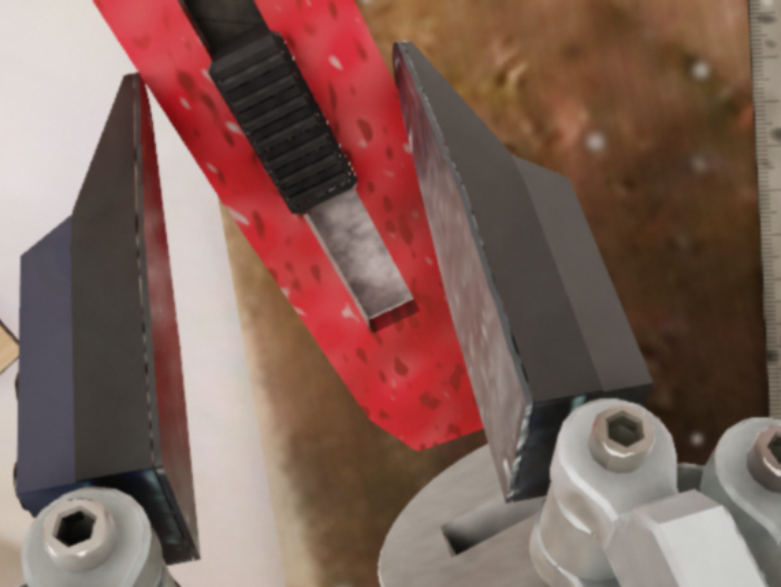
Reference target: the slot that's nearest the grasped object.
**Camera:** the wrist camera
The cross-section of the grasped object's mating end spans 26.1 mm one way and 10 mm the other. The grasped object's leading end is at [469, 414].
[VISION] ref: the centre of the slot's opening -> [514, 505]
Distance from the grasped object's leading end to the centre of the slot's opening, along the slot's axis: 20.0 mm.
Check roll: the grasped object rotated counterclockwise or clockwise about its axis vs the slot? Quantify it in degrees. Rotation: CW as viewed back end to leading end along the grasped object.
4.8° clockwise

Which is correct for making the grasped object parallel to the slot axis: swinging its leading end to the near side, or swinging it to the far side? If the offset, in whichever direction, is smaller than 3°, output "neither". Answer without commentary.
Near side

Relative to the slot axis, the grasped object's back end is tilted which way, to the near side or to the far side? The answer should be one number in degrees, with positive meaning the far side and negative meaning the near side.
-18.4

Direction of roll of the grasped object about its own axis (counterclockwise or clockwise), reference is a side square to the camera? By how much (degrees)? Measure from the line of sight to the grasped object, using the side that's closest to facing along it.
5.0° clockwise

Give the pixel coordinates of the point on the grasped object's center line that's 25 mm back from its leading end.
[413, 310]

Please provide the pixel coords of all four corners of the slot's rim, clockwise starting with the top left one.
[440, 526], [573, 456], [593, 483], [451, 557]

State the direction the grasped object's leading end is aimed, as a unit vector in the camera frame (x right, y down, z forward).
[0.38, 0.70, 0.60]

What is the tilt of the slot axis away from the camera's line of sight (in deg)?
60.0

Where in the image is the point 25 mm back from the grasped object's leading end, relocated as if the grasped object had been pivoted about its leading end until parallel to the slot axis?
[404, 290]

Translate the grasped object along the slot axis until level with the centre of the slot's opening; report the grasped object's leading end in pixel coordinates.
[516, 505]
